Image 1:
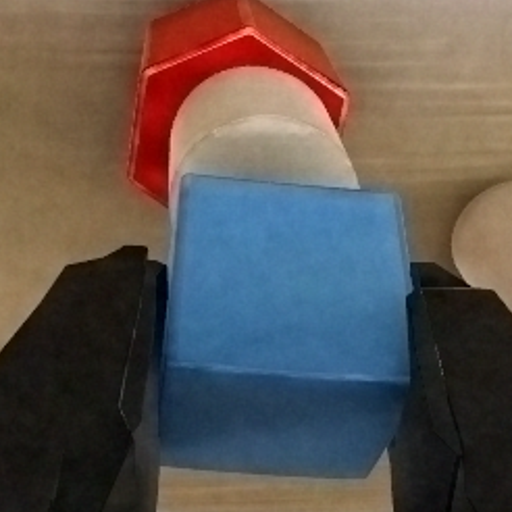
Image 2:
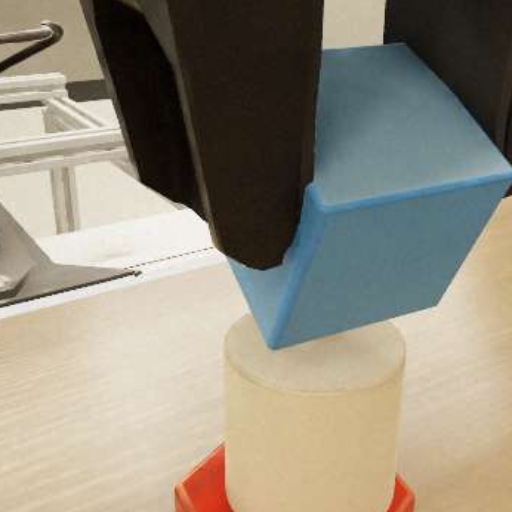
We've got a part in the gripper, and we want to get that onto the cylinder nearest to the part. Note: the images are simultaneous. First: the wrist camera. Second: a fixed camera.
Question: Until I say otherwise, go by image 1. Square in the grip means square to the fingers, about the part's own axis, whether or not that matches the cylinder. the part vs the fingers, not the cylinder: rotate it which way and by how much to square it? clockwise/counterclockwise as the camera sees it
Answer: counterclockwise, 7°
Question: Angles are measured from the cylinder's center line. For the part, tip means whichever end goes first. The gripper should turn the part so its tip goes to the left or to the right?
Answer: So the tip goes to the left.
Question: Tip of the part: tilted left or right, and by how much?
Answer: Right by 9°
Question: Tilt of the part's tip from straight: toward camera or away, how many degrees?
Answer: Toward, 26°
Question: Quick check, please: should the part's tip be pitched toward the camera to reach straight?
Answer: No
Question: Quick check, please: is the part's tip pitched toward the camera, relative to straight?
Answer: Yes
